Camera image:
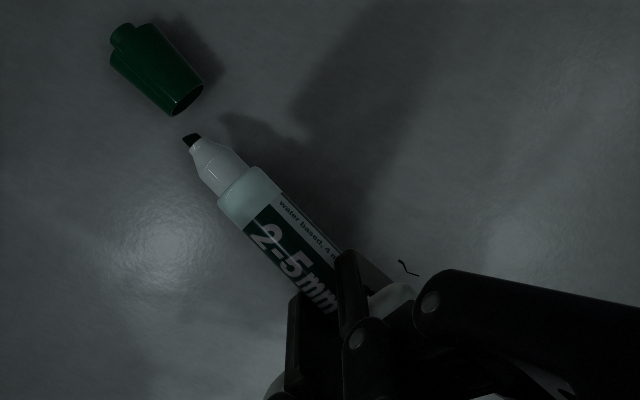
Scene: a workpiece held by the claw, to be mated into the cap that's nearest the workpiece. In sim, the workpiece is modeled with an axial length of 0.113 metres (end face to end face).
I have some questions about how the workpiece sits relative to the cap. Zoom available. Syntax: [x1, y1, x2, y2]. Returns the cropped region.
[70, 40, 230, 200]
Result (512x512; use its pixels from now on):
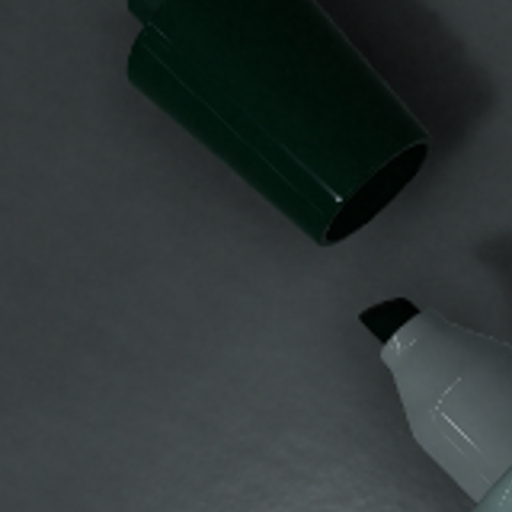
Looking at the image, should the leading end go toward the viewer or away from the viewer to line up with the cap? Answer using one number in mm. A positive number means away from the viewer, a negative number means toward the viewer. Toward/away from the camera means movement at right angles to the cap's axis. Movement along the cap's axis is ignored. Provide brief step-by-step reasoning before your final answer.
Leading end at [368, 303], cap at [377, 192]
Gap along the axis ≈ 7.6 mm
Pushed straight in, it lands at [310, 246]
Its miss has a component of 7.8 px toward the viewer
Scale that way ≈ 2.34 px/mm
Offset = 7.8 / 2.34 = 3.3 mm
=> 3.3
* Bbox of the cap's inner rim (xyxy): [326, 143, 427, 240]
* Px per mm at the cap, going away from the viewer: 2.3
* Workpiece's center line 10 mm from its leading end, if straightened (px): [444, 377]
